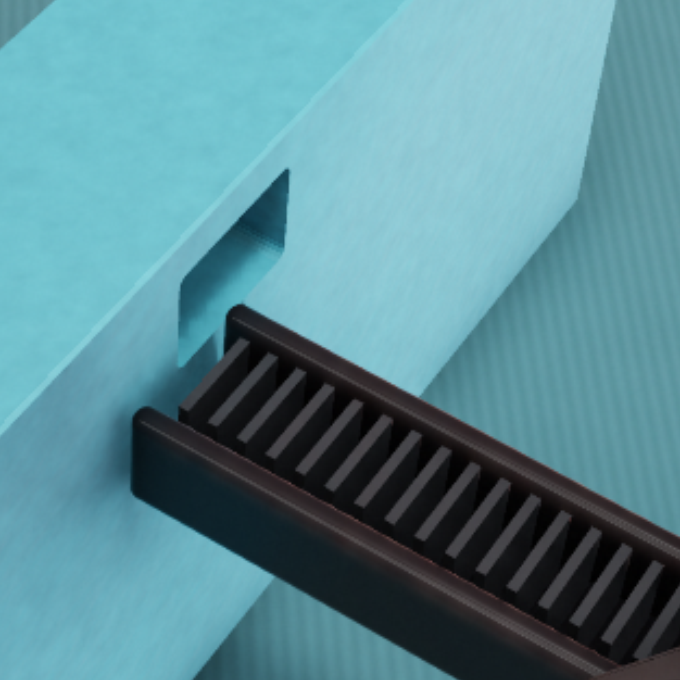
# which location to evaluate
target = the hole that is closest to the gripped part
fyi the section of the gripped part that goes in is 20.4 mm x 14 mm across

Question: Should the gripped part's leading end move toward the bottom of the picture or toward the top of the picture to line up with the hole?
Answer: Up

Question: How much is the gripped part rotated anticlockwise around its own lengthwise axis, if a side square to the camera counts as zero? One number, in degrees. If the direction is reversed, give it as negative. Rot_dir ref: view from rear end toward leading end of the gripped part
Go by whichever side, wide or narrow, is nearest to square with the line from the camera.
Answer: -34

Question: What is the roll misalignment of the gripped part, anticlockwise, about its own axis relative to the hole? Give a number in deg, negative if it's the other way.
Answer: 0

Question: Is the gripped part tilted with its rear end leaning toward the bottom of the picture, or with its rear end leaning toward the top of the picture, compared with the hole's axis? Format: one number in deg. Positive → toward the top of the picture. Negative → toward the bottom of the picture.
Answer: -1

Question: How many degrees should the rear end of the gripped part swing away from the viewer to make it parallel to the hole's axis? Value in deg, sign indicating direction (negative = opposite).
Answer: 0
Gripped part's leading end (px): [181, 395]
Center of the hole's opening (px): [234, 267]
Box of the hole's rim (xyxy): [177, 162, 290, 373]
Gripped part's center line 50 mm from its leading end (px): [586, 618]
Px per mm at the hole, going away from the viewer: 3.3
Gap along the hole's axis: 1.7 mm
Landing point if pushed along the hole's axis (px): [168, 388]
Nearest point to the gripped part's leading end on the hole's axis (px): [247, 274]
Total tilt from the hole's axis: 1 degree
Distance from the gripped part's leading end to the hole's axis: 14.8 mm
